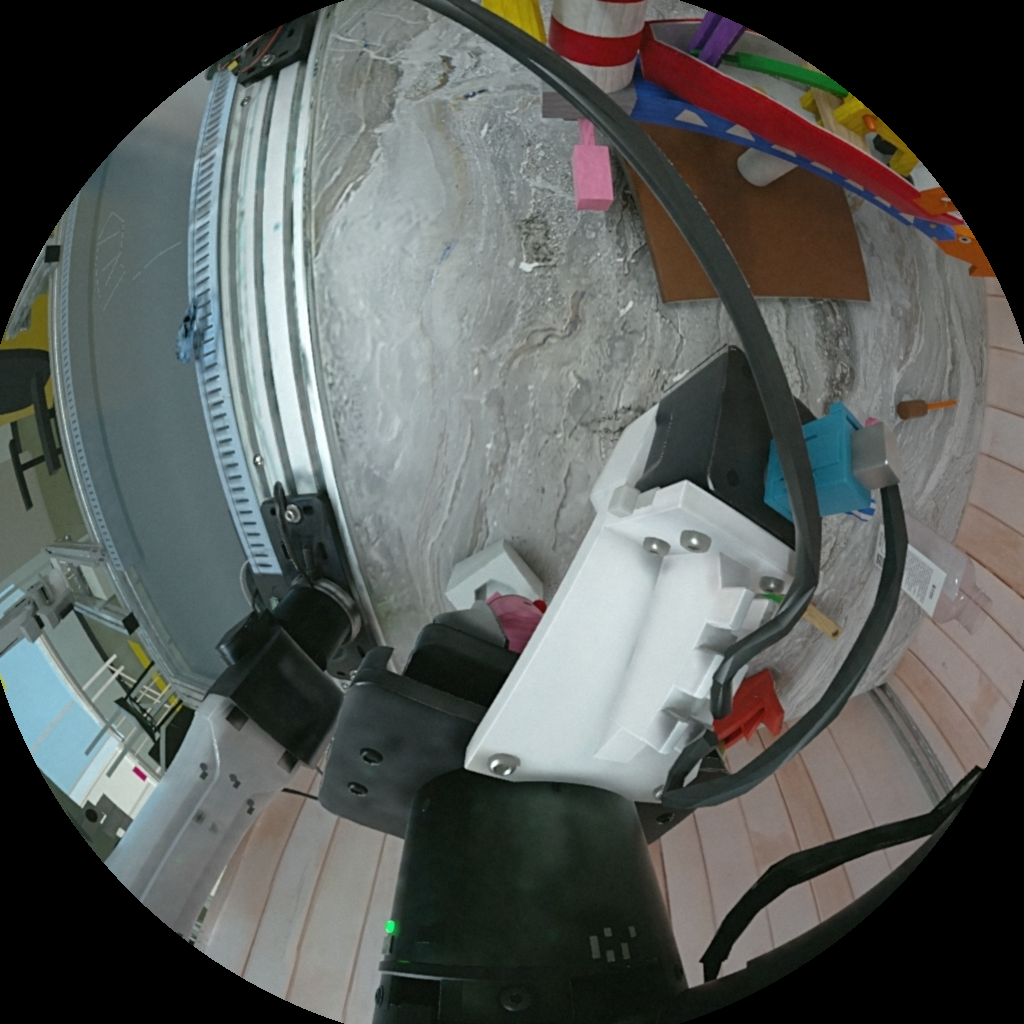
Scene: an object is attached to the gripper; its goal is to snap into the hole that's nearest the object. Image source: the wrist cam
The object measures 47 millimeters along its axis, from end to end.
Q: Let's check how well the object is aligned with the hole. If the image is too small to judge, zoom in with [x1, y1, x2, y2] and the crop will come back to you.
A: [420, 540, 570, 690]
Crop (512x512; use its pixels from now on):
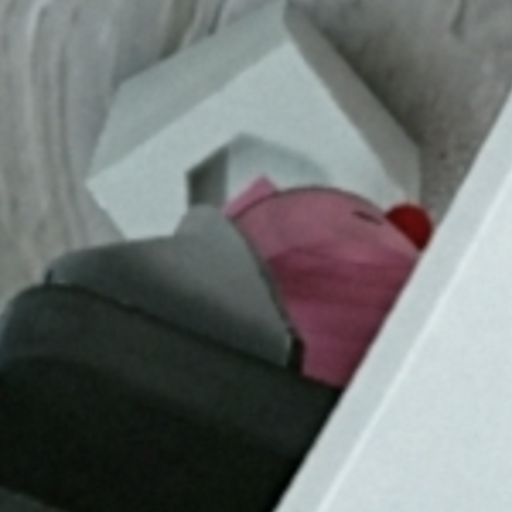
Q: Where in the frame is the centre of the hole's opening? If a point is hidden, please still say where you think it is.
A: [265, 220]
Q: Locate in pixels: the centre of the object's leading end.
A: [296, 261]
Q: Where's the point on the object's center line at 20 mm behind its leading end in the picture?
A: [312, 301]
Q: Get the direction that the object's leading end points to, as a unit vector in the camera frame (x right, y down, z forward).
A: [-0.13, -0.02, 0.99]
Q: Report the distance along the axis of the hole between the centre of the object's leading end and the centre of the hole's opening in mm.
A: 35.5 mm
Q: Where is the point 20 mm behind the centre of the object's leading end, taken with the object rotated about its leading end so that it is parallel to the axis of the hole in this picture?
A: [308, 303]
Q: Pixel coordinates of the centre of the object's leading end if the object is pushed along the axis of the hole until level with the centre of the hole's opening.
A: [280, 202]
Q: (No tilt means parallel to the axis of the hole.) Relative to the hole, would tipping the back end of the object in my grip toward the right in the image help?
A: No
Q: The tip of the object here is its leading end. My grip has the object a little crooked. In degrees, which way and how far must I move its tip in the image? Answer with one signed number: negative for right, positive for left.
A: -2°
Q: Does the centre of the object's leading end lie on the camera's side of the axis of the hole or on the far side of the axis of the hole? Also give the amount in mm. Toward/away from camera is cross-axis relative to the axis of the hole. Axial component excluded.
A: 2.6 mm to the camera's side
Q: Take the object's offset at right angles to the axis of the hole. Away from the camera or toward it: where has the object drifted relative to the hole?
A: Toward it
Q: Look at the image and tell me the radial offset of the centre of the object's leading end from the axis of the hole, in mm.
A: 4.3
